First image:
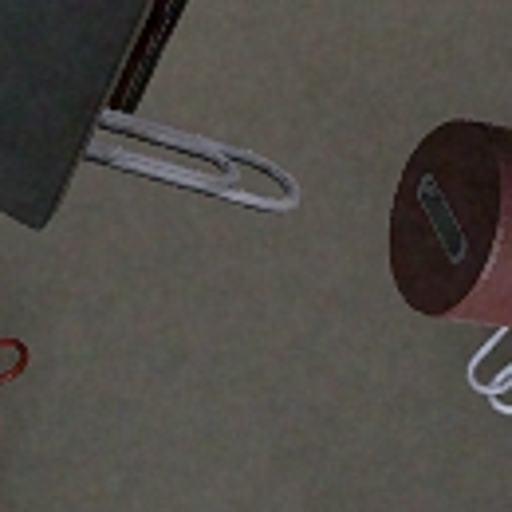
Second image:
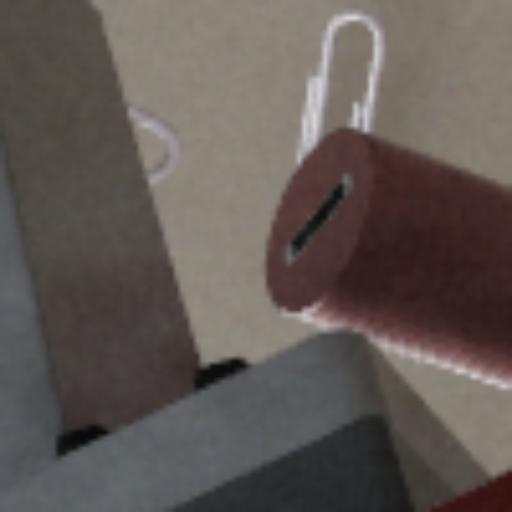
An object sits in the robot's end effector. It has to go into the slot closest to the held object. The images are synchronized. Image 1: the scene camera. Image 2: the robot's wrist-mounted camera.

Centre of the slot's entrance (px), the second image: [317, 219]

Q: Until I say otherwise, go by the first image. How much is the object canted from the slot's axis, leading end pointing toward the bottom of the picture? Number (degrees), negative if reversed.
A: 6

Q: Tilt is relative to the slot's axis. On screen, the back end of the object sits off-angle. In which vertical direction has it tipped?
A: Up
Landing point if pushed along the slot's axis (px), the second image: [315, 222]
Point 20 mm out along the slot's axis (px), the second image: [116, 143]
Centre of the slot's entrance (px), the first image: [441, 217]
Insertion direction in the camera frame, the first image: [0.90, 0.11, 0.41]
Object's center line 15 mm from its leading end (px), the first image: [134, 145]
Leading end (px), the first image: [300, 194]
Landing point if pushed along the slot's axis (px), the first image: [442, 218]
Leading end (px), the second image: [173, 169]

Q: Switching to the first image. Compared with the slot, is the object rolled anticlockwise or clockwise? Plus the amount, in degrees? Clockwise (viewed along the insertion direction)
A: Anticlockwise, 3 degrees
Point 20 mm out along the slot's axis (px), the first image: [238, 182]

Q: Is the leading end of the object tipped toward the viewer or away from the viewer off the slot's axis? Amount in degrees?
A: Toward, 4 degrees
